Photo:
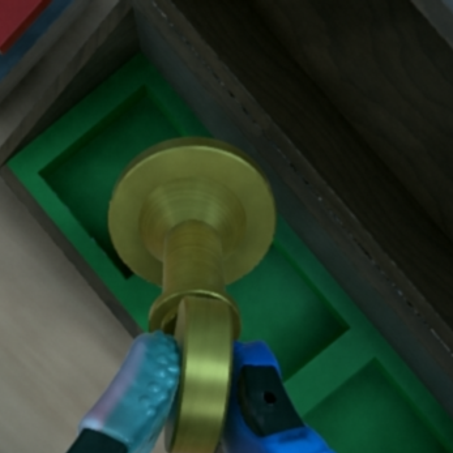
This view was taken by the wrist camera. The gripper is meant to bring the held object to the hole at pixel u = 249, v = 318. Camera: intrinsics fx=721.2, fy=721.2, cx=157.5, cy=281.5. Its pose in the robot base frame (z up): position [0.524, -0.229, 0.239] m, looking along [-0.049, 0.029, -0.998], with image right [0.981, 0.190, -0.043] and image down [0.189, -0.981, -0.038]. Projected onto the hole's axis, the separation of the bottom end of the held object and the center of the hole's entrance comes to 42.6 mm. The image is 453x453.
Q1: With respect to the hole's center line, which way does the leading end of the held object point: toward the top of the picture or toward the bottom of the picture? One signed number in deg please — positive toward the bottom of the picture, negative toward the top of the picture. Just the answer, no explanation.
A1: -37
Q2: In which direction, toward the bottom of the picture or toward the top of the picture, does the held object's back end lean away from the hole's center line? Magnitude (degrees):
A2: 37° down
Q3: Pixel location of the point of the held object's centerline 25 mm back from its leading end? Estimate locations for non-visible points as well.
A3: (193, 269)
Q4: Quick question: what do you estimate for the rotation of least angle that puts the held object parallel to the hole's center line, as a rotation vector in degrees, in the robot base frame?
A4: [-36, -8, 0]
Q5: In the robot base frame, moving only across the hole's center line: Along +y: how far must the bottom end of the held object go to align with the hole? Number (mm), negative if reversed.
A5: -22.5
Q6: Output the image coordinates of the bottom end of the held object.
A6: (191, 212)
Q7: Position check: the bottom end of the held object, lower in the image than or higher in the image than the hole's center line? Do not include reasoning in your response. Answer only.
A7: higher
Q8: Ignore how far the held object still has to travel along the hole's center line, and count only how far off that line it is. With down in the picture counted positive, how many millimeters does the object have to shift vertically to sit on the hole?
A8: 26.3 mm
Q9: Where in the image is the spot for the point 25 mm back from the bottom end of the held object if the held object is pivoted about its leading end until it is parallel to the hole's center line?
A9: (192, 196)
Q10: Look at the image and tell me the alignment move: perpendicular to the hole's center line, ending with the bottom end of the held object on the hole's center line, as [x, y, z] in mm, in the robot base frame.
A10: [22.1, -22.5, 0.0]
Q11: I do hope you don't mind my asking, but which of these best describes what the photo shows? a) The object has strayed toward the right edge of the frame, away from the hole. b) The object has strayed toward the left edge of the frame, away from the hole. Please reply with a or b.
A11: b
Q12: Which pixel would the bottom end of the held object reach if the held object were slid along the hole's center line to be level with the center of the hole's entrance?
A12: (191, 231)
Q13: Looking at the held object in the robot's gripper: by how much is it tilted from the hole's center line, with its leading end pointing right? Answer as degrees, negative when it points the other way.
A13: -1
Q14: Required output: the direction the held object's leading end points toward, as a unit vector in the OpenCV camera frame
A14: [0.03, -0.57, 0.82]
